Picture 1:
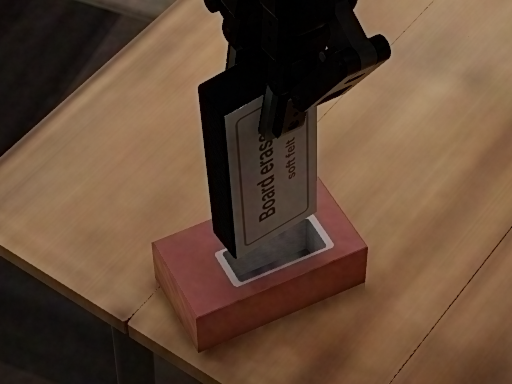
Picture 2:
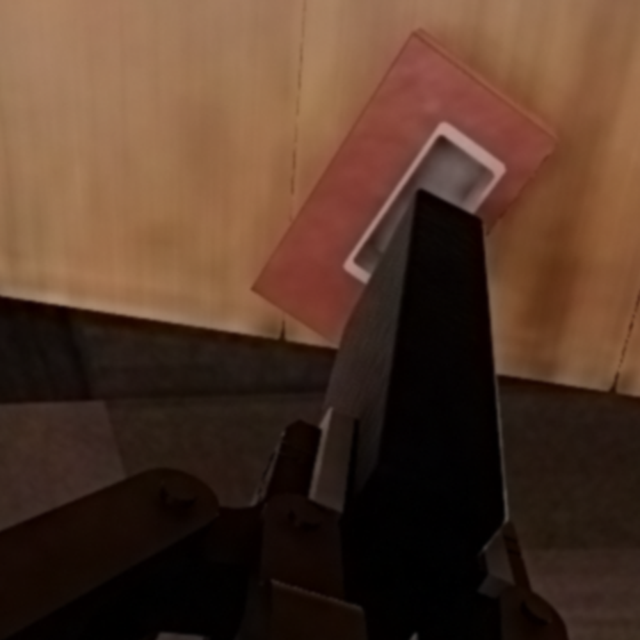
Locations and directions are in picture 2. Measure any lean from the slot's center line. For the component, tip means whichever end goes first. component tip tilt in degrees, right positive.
-3

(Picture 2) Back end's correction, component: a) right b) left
b

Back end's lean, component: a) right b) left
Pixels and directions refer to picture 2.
a

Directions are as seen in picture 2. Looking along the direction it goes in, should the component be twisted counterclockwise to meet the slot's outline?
No.

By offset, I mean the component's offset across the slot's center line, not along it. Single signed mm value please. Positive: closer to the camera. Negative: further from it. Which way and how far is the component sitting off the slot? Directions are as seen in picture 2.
-9

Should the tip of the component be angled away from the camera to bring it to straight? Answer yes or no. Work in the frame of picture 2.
yes
